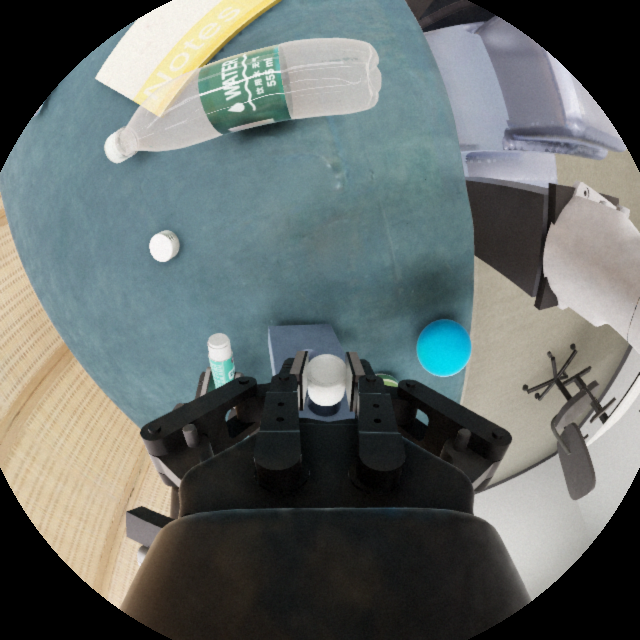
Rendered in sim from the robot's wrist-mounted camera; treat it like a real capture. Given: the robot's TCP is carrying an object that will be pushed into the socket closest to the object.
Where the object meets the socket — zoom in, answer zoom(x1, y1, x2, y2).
zoom(270, 350, 380, 460)
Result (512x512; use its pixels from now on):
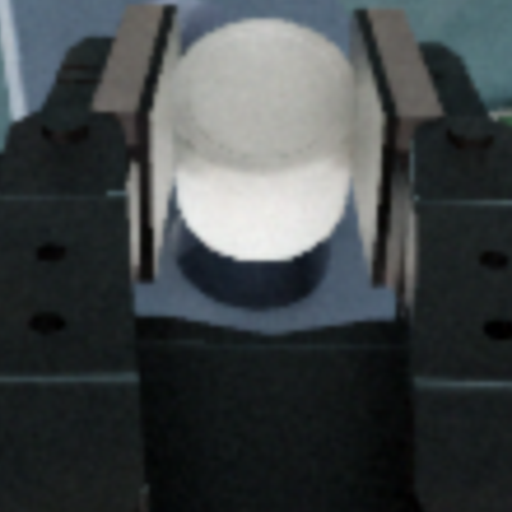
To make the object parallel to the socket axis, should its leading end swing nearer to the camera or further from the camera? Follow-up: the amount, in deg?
Nearer, 12.3°
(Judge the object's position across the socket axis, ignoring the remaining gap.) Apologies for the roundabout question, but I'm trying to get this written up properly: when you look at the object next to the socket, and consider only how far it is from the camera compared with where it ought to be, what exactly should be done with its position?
Move it farther from the camera
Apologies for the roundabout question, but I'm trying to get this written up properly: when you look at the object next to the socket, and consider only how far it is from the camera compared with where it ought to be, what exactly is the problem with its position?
It's too close to the camera
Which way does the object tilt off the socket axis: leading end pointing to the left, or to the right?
Right
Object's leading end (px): [261, 186]
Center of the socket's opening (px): [251, 244]
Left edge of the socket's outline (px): [173, 226]
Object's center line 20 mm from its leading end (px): [263, 112]
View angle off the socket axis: 38.3°
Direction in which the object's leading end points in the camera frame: [0.01, 0.72, 0.69]
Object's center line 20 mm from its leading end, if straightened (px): [283, 91]
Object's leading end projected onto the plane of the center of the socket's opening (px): [244, 260]
